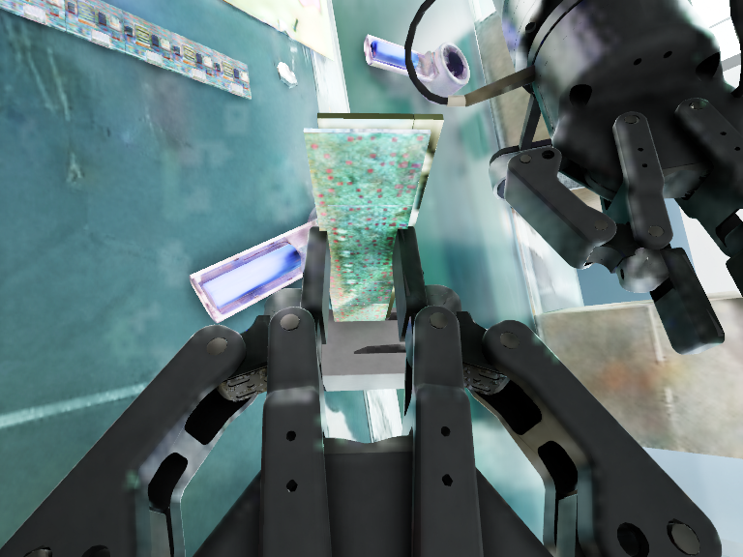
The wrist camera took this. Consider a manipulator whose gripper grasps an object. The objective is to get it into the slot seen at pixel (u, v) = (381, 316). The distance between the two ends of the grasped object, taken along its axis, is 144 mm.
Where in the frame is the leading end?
(362, 318)

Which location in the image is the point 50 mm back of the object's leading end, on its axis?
(364, 284)

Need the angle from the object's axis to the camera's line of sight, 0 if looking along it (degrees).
19.0°

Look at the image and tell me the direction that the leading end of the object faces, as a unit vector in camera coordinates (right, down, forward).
[-0.04, 0.43, 0.90]

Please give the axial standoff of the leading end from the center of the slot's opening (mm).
0.5 mm

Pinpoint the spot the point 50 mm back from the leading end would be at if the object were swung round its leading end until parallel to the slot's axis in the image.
(364, 282)

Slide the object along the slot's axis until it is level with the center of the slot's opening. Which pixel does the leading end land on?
(362, 318)

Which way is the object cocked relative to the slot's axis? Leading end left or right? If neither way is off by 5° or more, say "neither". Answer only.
neither

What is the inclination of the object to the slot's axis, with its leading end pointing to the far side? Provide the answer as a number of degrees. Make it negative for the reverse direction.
1.1

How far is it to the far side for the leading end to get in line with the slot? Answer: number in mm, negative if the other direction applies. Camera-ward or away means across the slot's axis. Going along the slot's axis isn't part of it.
2.7

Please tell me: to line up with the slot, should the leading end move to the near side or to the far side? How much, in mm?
far side, 2.7 mm
